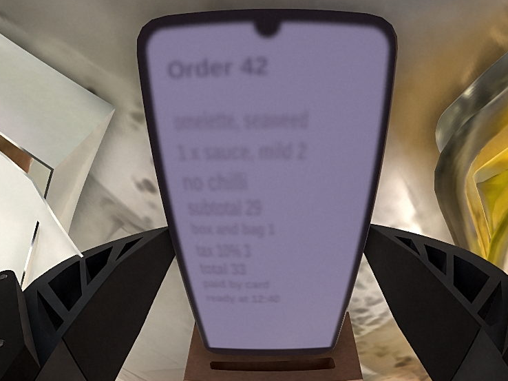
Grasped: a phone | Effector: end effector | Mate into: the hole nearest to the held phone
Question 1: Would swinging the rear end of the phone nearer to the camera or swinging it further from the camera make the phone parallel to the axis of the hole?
further

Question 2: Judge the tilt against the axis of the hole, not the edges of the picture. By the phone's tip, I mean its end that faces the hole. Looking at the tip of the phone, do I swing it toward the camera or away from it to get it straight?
Toward

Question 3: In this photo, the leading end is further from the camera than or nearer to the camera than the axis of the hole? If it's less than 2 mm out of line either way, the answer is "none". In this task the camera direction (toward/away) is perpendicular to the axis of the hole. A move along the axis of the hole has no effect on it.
further

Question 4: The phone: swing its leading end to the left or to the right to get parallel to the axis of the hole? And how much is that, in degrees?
0°

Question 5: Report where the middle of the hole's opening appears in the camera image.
(272,365)

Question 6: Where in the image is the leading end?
(269,352)

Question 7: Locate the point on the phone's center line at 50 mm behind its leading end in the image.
(269,303)

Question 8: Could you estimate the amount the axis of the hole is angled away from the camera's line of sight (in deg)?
27°

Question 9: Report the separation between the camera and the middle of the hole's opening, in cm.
19.8 cm

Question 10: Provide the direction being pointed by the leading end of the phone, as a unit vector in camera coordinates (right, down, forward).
[0.01, 0.87, 0.50]

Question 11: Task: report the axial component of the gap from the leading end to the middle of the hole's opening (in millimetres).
12.3 mm

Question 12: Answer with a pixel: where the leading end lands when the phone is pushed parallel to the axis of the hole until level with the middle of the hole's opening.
(269,361)

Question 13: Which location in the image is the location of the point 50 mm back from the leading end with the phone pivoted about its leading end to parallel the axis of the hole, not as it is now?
(269,300)

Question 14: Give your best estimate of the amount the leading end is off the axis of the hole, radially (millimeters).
3.2 mm
